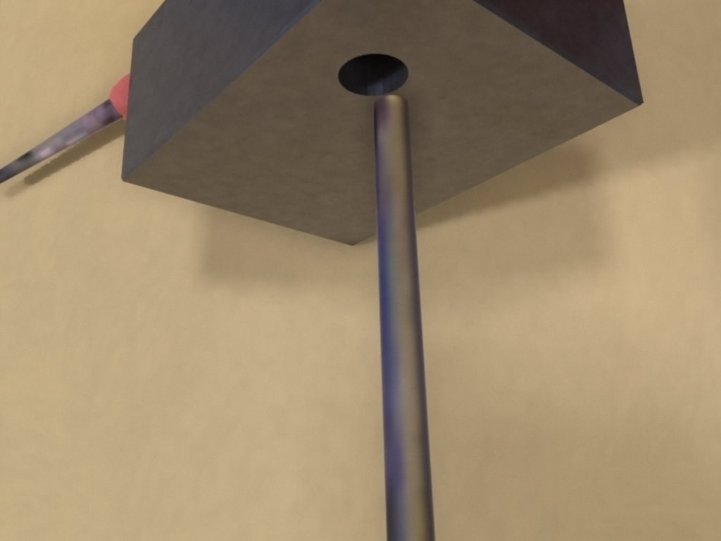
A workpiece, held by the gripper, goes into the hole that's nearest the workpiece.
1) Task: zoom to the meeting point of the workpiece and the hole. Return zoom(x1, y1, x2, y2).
zoom(170, 0, 620, 450)
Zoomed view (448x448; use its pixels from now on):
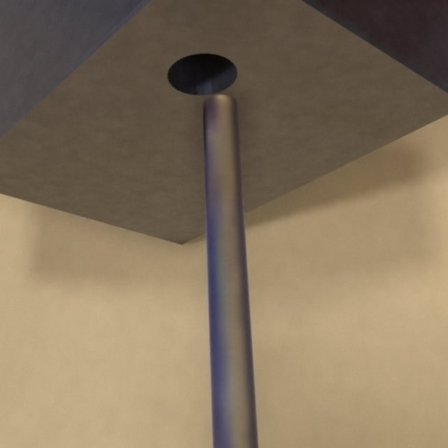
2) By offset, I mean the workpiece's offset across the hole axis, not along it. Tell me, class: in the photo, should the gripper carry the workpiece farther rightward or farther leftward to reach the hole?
It should carry it farther leftward.
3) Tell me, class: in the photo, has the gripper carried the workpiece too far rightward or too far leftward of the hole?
It has carried it too far rightward.
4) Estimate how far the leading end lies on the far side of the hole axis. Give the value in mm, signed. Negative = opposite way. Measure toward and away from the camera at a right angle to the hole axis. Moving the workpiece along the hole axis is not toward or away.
-4
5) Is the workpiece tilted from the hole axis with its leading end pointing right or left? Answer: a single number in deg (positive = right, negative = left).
1
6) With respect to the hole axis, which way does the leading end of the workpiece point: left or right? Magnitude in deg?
1° right
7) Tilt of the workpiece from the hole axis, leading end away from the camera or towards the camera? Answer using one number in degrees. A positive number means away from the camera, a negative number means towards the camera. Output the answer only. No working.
0
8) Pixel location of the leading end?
[219, 104]
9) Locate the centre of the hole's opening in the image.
[202, 75]
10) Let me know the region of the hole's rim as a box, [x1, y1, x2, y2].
[167, 53, 237, 95]
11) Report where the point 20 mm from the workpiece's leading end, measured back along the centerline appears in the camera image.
[227, 270]
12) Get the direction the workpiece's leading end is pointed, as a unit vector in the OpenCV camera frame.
[-0.03, -0.94, 0.34]
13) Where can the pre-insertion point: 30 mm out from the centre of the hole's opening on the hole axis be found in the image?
[213, 309]
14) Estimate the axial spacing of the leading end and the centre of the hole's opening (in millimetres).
7
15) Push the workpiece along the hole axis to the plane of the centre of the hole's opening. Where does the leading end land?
[216, 52]
